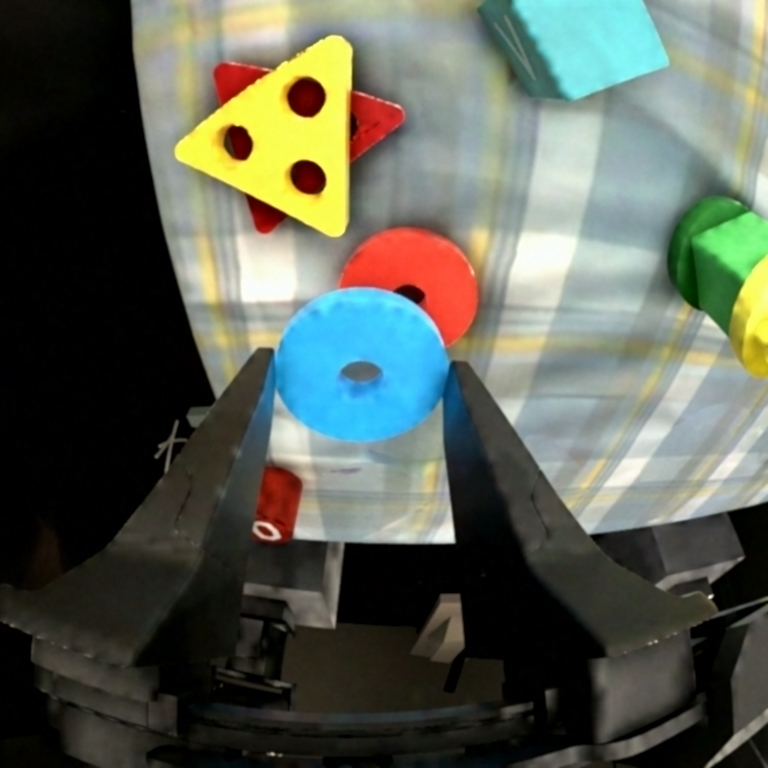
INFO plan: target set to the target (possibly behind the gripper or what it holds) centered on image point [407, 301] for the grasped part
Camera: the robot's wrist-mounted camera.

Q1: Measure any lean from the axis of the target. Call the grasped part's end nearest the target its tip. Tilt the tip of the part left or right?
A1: Right

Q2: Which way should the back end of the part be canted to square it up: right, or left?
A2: It should be canted left.

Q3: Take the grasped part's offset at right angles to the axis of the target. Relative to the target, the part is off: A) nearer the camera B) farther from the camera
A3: B

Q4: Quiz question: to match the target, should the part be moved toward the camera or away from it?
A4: Toward it

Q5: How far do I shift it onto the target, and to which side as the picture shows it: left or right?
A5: 12.1 mm to the right

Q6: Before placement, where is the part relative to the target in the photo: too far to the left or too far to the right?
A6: It's too far to the left.

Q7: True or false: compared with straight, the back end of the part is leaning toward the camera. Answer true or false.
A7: true

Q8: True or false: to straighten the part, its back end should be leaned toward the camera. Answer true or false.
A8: false

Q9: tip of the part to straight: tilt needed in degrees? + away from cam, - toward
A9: -3°
